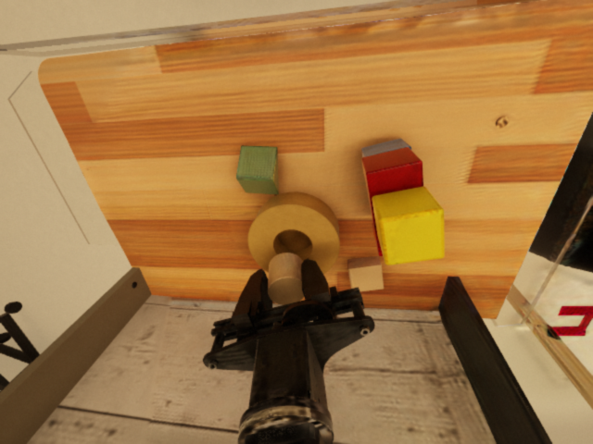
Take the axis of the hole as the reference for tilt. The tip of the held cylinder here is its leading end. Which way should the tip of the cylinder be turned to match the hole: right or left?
Right
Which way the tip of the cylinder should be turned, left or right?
It should be turned to the right.
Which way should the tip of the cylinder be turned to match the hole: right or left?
Right
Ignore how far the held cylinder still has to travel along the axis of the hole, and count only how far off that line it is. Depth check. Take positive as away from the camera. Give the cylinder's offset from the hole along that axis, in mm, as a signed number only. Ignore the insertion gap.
+14.9
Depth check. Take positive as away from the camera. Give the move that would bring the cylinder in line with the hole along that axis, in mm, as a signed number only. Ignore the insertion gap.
-14.9
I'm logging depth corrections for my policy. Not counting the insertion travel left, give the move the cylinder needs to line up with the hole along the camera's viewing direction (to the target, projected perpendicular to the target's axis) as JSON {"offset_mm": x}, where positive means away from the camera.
{"offset_mm": -14.9}
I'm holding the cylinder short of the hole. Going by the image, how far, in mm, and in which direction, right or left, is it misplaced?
1.4 mm, left
